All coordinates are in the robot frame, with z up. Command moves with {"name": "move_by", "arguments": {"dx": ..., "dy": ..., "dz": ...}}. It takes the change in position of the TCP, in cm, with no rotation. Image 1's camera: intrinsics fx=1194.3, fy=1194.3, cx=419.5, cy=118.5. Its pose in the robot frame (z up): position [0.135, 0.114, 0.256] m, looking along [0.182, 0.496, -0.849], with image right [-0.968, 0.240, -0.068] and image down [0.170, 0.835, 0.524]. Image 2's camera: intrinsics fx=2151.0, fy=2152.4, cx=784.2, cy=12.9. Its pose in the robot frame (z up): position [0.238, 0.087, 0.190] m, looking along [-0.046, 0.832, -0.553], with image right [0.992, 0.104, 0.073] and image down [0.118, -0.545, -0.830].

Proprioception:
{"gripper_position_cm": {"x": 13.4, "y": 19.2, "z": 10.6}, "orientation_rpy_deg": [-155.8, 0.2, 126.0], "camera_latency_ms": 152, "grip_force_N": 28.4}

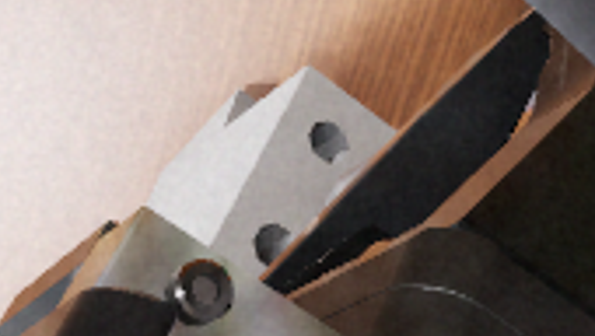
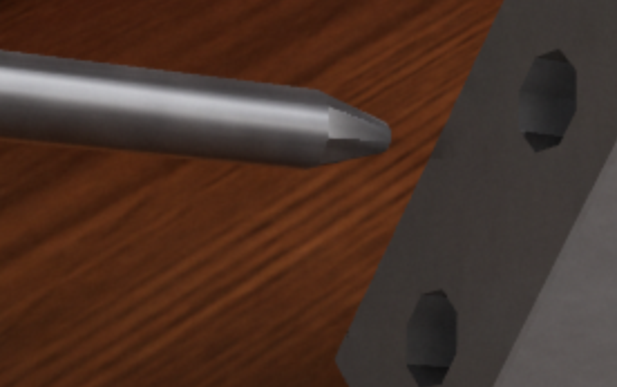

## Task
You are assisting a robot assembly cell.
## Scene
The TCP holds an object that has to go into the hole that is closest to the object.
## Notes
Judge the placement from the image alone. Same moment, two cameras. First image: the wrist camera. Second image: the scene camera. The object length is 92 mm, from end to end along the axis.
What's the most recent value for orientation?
[-155.8, 0.2, 126.0]
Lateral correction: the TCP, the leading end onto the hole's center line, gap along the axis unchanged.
{"name": "move_by", "arguments": {"dx": 0.4, "dy": 0.0, "dz": 0.7}}
